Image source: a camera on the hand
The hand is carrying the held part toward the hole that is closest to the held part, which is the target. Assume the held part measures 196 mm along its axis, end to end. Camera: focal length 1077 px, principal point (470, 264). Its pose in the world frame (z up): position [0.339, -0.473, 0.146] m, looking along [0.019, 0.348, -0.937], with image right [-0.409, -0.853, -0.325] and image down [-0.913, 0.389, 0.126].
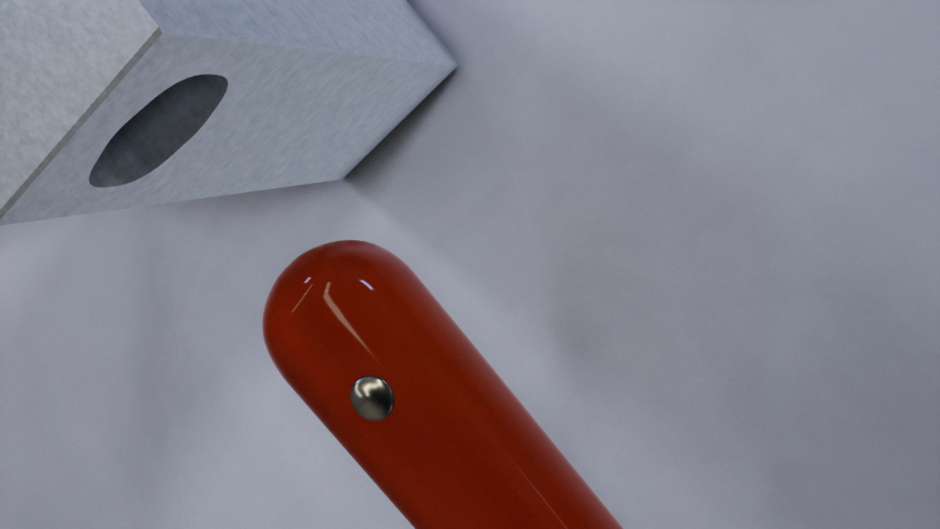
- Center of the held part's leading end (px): (294, 260)
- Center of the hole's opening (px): (159, 132)
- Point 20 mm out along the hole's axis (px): (262, 263)
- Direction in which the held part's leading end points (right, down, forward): [-0.65, -0.76, 0.03]
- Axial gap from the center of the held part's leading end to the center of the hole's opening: 23.8 mm
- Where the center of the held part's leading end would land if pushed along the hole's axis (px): (163, 94)
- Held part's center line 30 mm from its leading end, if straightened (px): (468, 481)
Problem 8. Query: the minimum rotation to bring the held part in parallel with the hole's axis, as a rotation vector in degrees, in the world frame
[-1, 5, 0]
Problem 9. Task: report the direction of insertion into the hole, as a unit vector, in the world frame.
[0.96, 0.28, 0.00]
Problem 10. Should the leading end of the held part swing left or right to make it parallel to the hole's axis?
Right
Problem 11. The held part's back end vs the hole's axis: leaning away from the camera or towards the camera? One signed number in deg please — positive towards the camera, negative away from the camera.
-5
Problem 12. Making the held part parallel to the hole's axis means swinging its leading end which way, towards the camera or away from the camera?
Away
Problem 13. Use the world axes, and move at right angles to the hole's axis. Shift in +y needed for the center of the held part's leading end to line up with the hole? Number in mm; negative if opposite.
6.1
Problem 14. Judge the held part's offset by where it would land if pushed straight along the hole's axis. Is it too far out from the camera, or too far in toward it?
Too far in toward the camera, 8.1 mm.
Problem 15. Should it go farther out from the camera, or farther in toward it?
Farther out from the camera, 8.1 mm.
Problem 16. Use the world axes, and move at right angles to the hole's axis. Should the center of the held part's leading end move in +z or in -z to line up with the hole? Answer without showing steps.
-z
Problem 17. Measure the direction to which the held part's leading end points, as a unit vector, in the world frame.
[0.96, 0.27, 0.09]
